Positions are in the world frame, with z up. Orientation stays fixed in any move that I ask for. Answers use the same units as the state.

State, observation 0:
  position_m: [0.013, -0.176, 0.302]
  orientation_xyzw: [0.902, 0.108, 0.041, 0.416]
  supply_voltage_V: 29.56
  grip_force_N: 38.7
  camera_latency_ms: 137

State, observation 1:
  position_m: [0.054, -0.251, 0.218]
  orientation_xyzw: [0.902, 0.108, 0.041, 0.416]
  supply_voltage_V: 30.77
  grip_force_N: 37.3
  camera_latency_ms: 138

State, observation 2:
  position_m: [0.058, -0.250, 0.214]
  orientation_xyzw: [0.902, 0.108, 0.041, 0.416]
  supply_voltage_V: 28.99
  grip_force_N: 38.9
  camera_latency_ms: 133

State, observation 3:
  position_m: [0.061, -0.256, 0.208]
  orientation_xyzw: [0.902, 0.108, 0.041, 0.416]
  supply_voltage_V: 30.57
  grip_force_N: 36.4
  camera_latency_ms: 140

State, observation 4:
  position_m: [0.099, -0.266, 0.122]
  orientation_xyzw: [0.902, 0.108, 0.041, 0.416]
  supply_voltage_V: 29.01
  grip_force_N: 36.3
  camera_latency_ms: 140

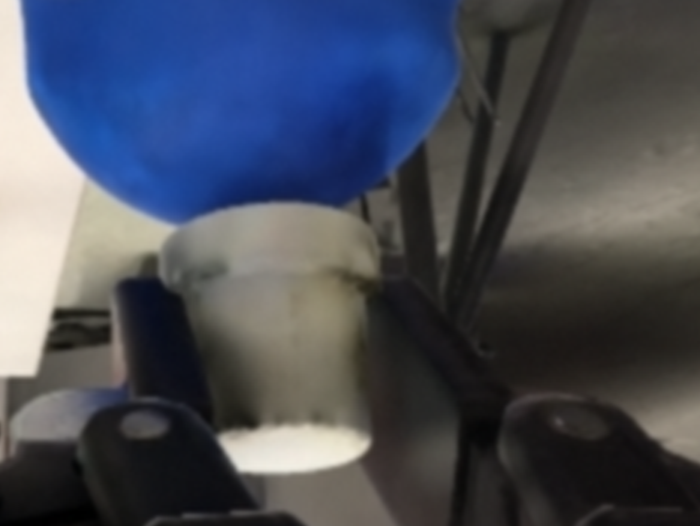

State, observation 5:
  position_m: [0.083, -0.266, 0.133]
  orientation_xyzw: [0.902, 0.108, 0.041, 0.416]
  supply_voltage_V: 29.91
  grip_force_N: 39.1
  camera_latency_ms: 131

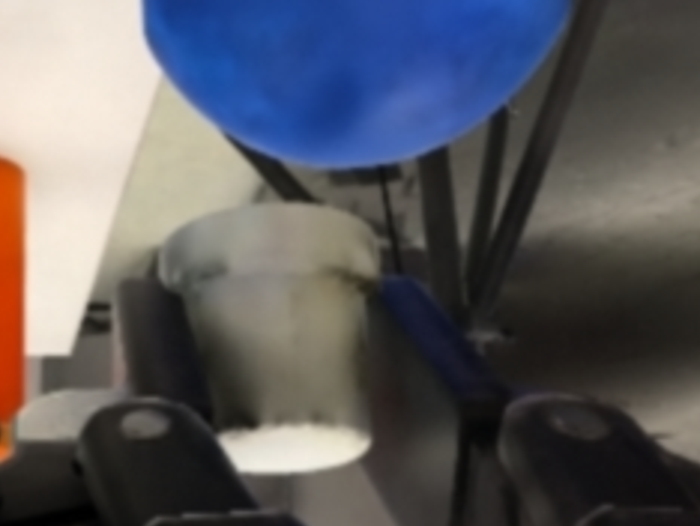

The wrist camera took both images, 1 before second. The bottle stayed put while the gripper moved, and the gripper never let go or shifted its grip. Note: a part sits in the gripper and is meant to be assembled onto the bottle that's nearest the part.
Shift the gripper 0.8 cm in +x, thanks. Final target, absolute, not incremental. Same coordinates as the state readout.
[0.091, -0.266, 0.133]
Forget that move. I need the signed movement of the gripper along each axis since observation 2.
[0.025, -0.016, -0.081]
